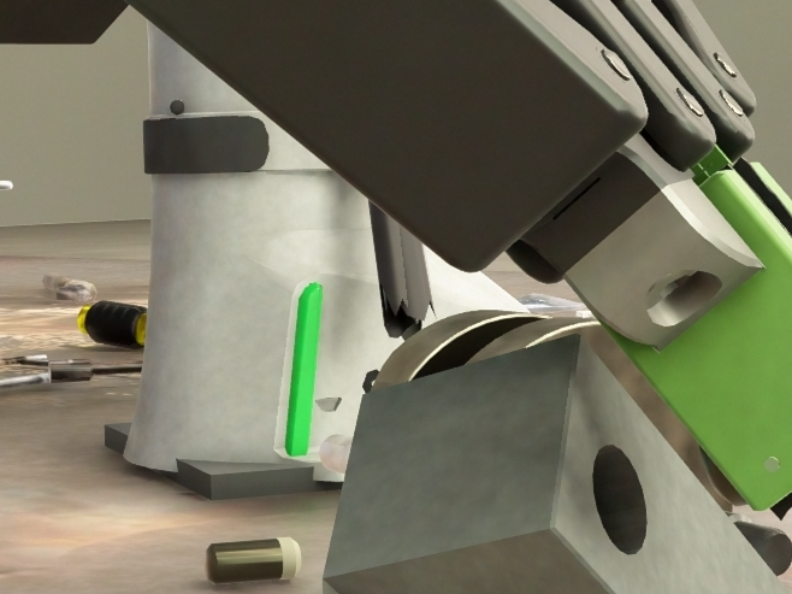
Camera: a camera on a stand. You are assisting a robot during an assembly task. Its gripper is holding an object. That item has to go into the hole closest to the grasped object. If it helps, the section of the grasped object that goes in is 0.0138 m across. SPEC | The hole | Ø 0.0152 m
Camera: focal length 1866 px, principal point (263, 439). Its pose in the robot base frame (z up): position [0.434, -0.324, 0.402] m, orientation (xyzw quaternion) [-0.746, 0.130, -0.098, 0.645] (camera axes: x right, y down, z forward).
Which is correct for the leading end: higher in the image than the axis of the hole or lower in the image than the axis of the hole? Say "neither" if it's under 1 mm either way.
Higher
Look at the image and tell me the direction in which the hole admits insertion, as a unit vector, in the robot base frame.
[-0.58, 0.77, -0.29]
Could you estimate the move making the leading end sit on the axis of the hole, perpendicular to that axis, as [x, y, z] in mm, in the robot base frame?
[7.9, 4.8, -3.3]
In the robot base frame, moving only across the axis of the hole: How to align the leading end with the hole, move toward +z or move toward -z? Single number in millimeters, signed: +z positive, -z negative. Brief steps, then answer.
Move toward the bottom of the picture ≈ 2.9 mm, along [0.12, -0.26, -0.96]
Move further from the camera ≈ 9.4 mm, along [0.81, 0.59, -0.06]
z: 2.9 × -0.96 + 9.4 × -0.06 = -3.3 mm
Final answer: -3.3
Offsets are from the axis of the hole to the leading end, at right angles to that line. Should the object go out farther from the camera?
Yes
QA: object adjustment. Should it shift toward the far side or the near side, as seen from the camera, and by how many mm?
Far side, 9.4 mm
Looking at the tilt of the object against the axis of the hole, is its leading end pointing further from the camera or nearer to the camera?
Nearer
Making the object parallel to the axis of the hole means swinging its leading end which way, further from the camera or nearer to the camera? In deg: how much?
8° further
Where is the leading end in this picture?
(711, 456)
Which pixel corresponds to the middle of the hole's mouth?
(620, 499)
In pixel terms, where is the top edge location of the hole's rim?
(607, 444)
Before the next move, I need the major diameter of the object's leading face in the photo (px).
106
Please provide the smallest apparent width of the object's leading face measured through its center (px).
27
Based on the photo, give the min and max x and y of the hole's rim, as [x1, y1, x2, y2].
[592, 444, 646, 554]
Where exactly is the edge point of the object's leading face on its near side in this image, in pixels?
(698, 458)
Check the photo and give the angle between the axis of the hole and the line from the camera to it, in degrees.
65
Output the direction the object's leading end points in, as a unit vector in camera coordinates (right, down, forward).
[-0.86, 0.23, 0.45]
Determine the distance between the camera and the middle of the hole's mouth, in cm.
25.9 cm
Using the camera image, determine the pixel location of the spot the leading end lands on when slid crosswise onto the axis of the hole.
(744, 471)
